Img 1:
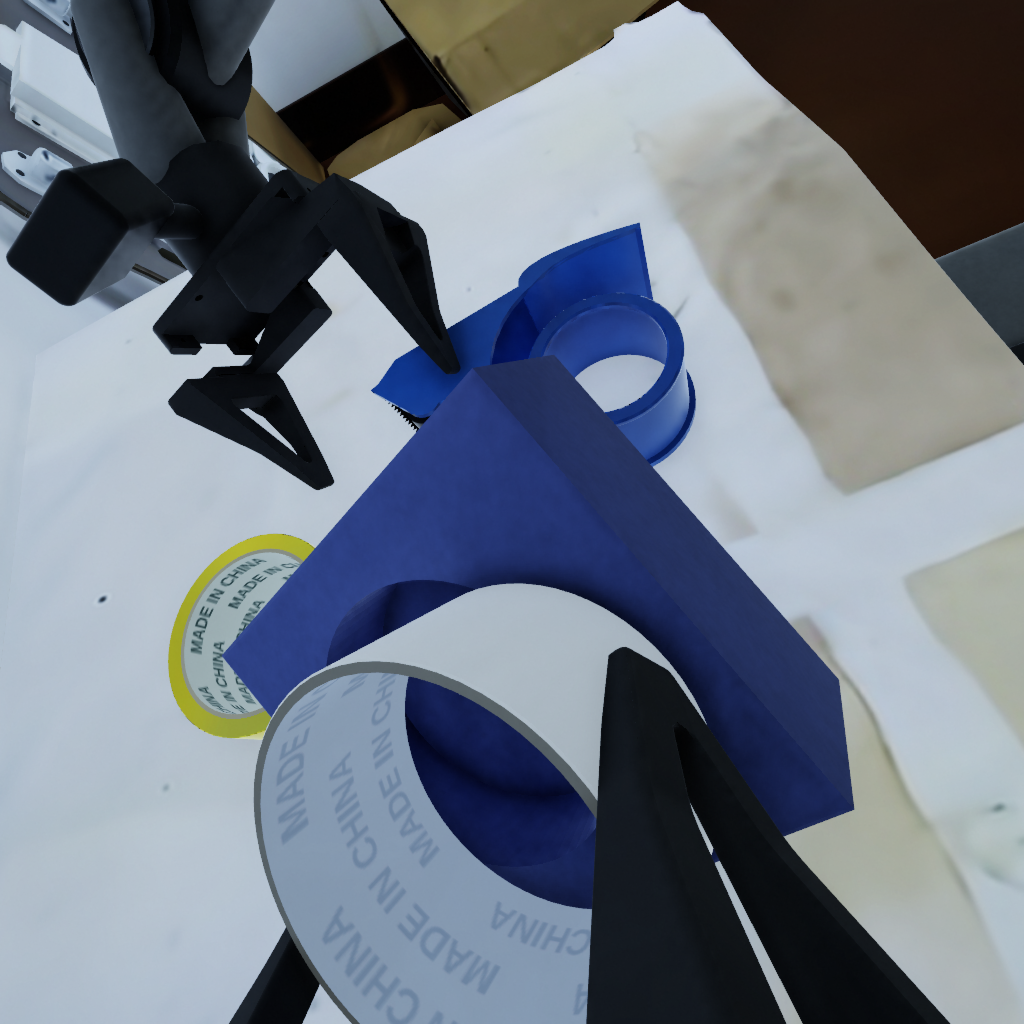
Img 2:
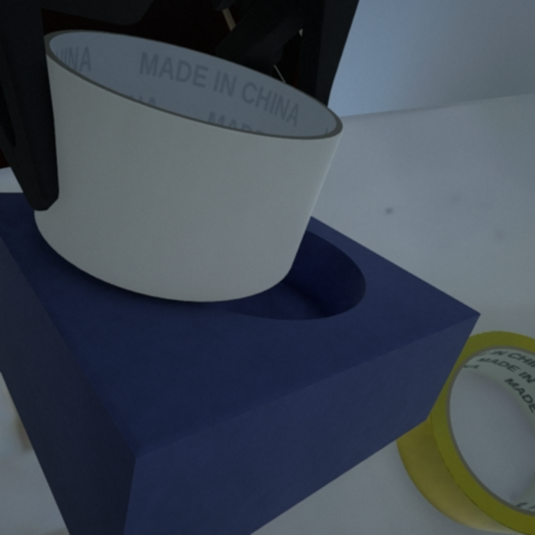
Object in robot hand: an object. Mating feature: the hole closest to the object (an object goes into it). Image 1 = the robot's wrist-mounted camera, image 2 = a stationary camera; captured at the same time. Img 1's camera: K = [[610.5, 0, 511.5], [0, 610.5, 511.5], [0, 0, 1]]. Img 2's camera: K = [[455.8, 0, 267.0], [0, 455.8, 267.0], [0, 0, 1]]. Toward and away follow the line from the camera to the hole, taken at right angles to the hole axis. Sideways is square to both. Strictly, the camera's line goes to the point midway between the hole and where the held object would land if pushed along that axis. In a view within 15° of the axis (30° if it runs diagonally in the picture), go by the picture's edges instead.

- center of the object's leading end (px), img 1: (538, 753)
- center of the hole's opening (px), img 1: (455, 730)
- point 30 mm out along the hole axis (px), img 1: (386, 813)
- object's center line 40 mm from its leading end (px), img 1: (440, 871)
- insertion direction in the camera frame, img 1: [0.40, -0.28, 0.87]
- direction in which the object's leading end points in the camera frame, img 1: [0.46, -0.16, 0.87]
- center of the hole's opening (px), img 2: (248, 250)
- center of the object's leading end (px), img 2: (174, 222)
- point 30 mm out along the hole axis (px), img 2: (269, 165)
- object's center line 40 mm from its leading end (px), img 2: (200, 98)
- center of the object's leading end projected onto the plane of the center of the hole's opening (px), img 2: (171, 237)
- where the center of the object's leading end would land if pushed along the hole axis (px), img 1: (547, 738)
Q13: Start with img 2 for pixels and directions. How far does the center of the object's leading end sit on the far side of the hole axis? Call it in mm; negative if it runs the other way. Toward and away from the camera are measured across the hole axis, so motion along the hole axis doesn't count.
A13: -2
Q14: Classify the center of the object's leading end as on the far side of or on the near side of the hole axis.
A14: near side
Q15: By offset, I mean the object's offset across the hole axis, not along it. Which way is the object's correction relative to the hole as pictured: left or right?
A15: Right
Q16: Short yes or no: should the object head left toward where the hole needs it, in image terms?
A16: No
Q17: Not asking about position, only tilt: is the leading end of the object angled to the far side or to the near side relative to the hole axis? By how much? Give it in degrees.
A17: far side, 7 degrees
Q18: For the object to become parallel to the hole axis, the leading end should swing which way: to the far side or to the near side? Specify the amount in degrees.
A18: near side, 7 degrees
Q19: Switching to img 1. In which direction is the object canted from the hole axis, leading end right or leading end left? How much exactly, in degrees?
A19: right, 6 degrees
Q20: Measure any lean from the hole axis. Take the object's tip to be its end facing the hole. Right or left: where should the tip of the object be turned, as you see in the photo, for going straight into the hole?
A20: left
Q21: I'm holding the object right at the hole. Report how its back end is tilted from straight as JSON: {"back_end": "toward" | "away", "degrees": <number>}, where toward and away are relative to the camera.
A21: {"back_end": "toward", "degrees": 4}
